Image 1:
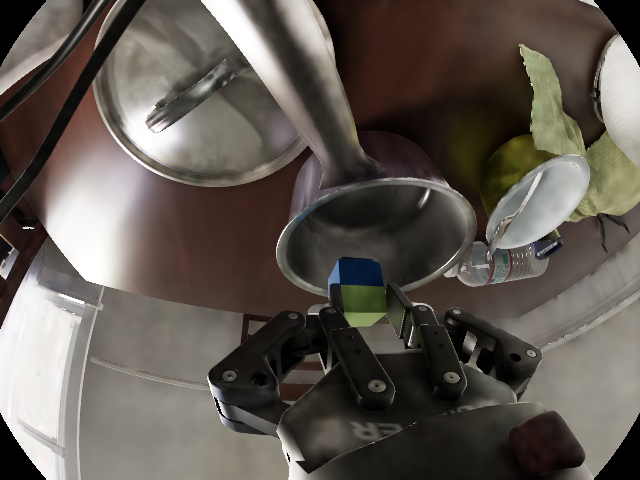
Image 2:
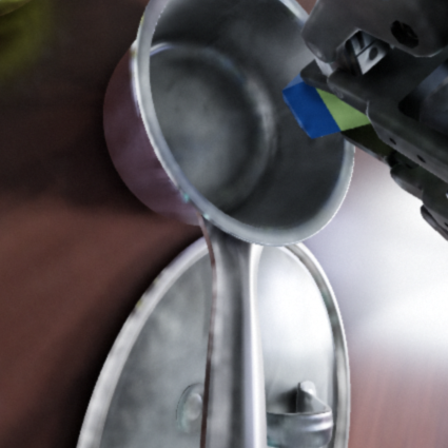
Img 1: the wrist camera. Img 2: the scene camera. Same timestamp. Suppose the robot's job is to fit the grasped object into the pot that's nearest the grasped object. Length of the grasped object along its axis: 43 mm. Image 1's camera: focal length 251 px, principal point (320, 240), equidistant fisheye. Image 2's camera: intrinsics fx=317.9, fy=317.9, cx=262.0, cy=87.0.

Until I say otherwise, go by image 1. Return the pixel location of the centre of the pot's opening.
(379, 256)
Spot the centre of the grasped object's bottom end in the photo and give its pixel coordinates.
(352, 266)
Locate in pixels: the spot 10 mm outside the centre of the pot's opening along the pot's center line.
(382, 267)
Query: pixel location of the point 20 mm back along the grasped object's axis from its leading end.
(354, 290)
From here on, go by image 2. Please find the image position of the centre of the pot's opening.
(272, 89)
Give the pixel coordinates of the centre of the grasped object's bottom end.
(302, 103)
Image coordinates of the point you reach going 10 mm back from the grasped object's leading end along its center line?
(315, 98)
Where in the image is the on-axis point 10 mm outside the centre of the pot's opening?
(285, 83)
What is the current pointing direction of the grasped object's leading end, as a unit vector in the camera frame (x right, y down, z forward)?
[-0.69, 0.32, 0.65]
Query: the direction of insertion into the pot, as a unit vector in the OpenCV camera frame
[-0.68, 0.32, 0.66]
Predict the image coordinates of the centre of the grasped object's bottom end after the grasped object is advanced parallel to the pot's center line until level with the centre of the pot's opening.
(299, 104)
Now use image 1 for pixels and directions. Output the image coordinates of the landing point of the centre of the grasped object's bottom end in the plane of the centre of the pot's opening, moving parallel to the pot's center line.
(352, 263)
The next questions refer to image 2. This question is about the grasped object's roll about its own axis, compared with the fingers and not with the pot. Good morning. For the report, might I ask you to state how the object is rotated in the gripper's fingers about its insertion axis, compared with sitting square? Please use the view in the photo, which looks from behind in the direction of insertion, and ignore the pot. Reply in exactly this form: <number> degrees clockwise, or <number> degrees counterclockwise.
10 degrees clockwise
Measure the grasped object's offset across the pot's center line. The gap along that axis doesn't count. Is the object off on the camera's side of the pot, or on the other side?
the other side
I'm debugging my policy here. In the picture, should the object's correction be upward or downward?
Upward
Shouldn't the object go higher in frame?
Yes
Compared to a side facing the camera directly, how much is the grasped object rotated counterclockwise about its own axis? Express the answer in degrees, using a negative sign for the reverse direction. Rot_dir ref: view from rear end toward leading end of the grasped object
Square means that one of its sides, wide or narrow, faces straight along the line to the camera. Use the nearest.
18
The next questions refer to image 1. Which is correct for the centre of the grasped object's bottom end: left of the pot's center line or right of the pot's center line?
left
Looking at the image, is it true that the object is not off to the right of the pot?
Yes
